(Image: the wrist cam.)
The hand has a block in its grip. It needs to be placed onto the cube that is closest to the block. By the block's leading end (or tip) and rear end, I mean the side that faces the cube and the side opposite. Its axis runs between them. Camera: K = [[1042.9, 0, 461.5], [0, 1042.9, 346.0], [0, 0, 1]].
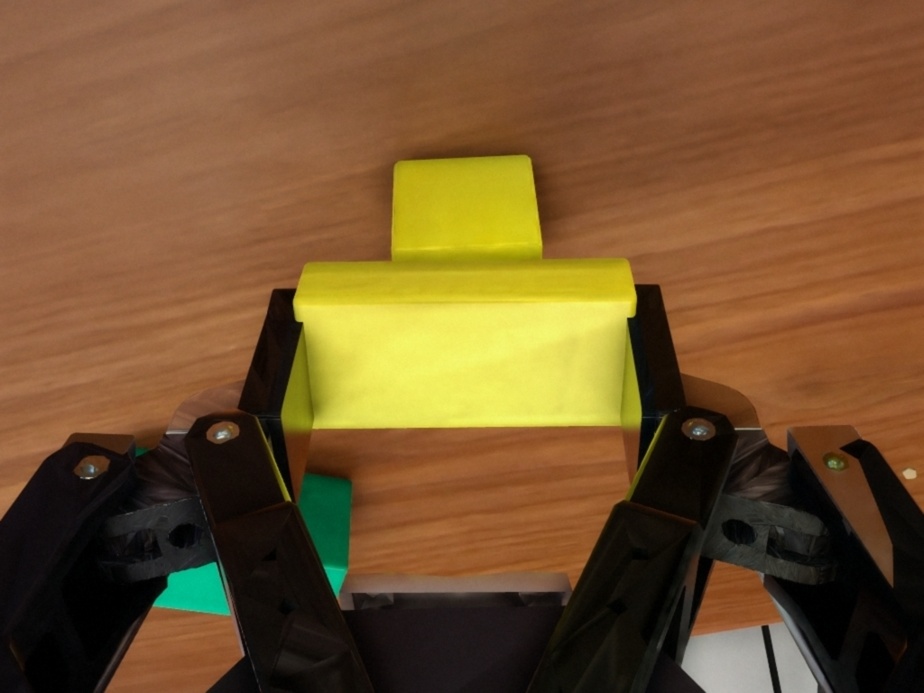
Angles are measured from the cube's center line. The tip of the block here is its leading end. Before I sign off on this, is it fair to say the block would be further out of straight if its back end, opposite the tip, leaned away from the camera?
No
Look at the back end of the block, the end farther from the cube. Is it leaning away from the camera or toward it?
Toward it
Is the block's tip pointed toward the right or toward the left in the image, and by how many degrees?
Toward the right, 3°
